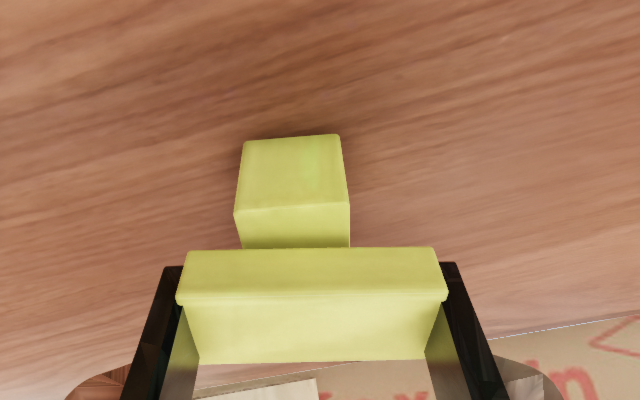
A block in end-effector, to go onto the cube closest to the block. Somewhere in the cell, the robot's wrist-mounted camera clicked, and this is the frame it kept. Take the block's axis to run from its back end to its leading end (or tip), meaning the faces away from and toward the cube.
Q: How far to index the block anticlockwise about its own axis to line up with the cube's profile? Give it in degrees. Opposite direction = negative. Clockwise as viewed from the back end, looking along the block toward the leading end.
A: 5

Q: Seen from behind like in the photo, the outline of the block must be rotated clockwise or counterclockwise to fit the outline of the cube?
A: counterclockwise

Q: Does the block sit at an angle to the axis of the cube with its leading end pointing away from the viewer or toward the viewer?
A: away

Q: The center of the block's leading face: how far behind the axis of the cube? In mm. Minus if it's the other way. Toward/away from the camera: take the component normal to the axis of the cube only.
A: 7.7

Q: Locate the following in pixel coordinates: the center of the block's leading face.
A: (311, 283)

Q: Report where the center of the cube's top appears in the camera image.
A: (296, 246)

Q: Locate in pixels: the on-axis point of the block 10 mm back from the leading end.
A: (312, 315)

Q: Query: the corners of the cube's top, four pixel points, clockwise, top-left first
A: (228, 212), (350, 202), (352, 274), (251, 282)

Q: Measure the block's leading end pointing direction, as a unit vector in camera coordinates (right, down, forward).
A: [-0.03, -0.64, 0.77]

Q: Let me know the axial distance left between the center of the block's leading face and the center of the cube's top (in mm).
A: 6.6

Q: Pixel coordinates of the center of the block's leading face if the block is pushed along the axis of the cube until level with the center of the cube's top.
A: (310, 263)
